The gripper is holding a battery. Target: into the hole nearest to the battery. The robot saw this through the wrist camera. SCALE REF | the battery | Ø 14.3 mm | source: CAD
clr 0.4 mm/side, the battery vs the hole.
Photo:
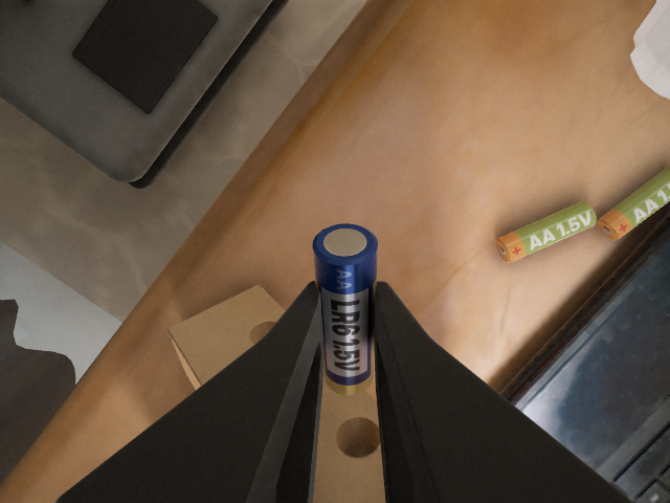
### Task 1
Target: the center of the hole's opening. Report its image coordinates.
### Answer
(358, 436)
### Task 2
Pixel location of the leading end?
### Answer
(348, 375)
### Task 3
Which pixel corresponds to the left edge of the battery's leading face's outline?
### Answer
(323, 378)
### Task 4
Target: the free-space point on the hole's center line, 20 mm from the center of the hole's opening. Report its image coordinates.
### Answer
(352, 397)
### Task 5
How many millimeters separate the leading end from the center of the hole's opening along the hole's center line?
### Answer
34 mm
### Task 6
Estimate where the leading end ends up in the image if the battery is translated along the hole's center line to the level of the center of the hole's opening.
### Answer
(359, 444)
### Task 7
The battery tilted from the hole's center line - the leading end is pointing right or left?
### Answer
Left
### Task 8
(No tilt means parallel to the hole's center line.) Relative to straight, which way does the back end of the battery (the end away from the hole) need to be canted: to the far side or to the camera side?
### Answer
Far side
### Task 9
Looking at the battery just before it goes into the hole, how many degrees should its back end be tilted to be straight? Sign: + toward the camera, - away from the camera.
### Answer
-7°
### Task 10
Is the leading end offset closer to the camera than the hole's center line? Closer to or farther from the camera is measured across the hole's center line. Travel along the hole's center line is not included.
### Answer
Yes
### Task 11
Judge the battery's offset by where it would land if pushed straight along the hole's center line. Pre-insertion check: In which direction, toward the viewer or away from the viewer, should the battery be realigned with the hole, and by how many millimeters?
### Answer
Away from the viewer, 3 mm
